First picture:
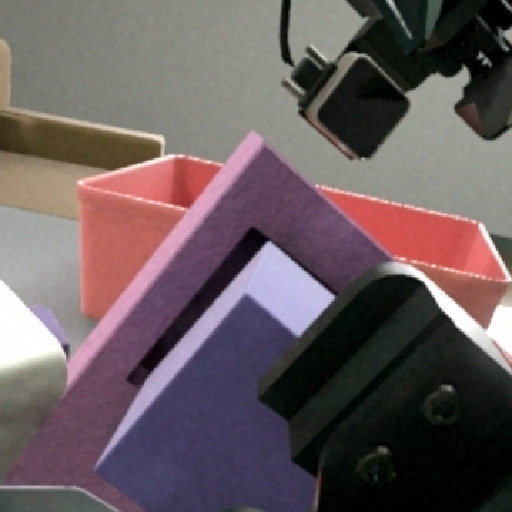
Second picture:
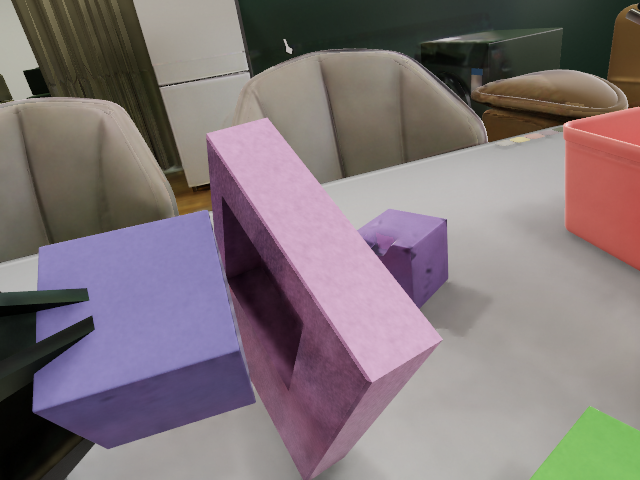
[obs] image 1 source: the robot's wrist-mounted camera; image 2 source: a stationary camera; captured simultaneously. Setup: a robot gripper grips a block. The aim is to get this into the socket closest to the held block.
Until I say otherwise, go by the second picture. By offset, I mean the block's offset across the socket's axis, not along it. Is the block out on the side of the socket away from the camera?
No
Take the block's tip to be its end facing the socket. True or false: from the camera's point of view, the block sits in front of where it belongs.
True
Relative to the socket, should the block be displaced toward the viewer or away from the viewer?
Away from the viewer
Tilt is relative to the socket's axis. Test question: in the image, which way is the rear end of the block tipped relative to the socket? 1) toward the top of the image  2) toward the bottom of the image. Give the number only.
1
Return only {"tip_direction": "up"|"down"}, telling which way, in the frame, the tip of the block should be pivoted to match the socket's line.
{"tip_direction": "up"}
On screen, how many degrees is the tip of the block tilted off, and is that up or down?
9°, down
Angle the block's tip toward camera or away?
away
